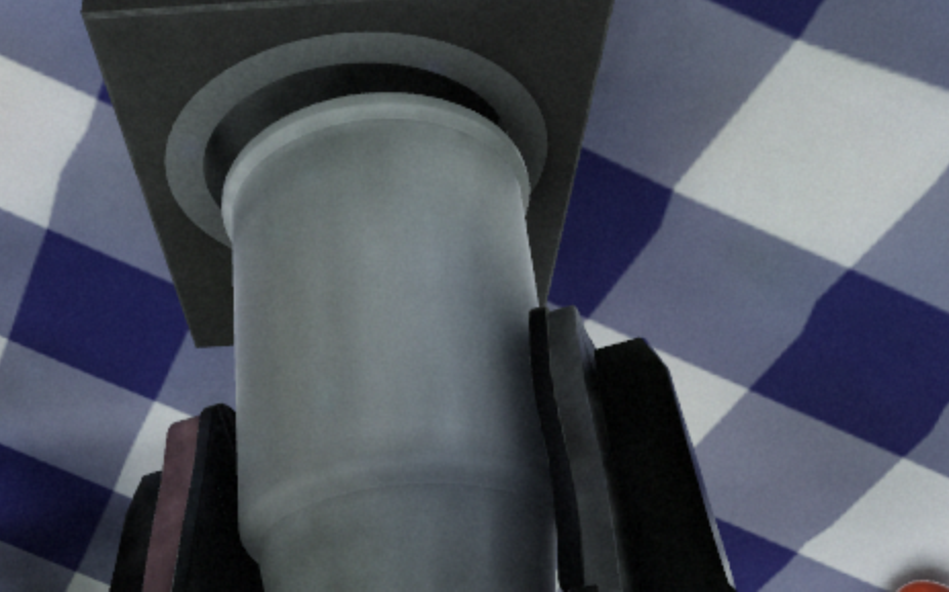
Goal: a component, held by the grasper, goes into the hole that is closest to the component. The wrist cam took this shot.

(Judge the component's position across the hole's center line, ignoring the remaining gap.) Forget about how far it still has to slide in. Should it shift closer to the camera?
No

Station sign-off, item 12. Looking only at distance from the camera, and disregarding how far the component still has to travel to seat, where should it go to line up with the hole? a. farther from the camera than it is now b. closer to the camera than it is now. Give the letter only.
a

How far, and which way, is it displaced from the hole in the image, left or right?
2 mm right

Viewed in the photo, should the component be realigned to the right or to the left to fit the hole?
Left

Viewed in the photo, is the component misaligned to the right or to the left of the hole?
Right

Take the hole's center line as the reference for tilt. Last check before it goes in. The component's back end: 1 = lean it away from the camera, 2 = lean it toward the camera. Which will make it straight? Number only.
1
